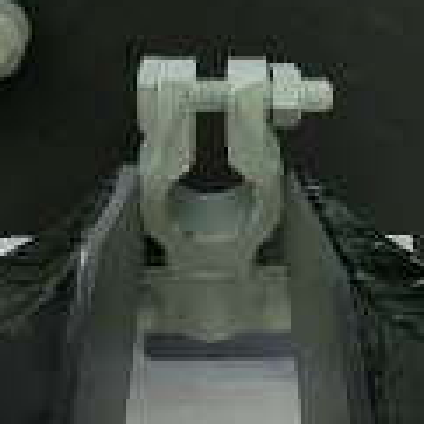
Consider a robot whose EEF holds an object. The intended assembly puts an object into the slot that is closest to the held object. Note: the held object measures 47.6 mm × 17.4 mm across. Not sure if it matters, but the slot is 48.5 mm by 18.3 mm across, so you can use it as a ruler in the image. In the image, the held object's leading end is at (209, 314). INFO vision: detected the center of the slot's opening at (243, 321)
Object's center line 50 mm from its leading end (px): (211, 121)
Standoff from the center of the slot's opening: 5 mm
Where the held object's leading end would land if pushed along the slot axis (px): (209, 324)
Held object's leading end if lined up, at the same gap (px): (243, 310)
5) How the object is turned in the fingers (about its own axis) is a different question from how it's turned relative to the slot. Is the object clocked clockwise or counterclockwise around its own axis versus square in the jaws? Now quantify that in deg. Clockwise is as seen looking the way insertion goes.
Counterclockwise, 1°
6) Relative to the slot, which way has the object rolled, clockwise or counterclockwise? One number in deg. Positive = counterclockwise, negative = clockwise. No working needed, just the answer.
1
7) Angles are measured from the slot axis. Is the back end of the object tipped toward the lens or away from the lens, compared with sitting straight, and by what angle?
Away from the lens, 13°
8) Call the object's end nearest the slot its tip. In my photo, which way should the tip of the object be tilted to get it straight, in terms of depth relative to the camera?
Away from the camera
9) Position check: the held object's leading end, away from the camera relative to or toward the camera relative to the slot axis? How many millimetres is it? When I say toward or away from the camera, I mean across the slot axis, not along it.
Toward, 1 mm
